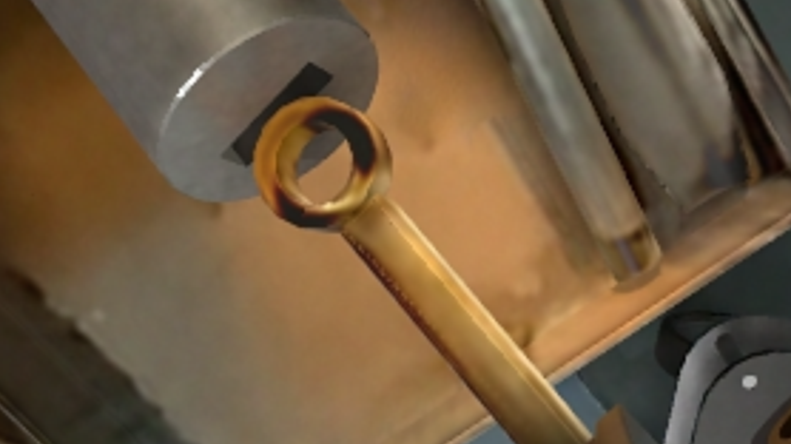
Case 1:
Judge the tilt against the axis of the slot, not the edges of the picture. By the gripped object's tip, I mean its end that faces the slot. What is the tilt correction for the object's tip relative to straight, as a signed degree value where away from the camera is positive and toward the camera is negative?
+5°

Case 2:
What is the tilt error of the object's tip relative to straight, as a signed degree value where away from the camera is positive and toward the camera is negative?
-5°

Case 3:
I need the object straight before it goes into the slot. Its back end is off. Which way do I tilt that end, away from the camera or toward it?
Toward the camera.
